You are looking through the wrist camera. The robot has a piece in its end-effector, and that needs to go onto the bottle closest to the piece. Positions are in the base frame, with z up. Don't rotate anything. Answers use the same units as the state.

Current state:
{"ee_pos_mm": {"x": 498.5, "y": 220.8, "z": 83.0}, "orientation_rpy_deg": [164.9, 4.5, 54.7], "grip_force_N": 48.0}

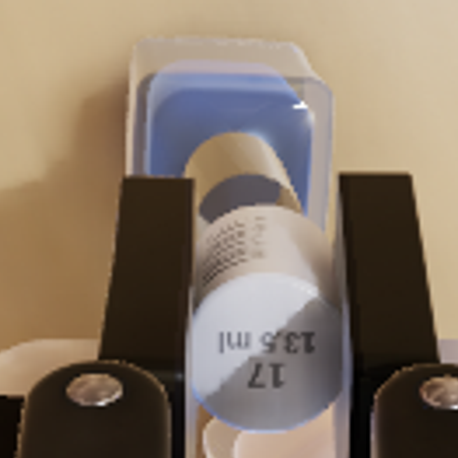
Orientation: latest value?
[164.9, 4.5, 54.7]
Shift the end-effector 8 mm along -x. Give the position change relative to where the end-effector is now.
{"x": -8.0, "y": 0.0, "z": 0.0}
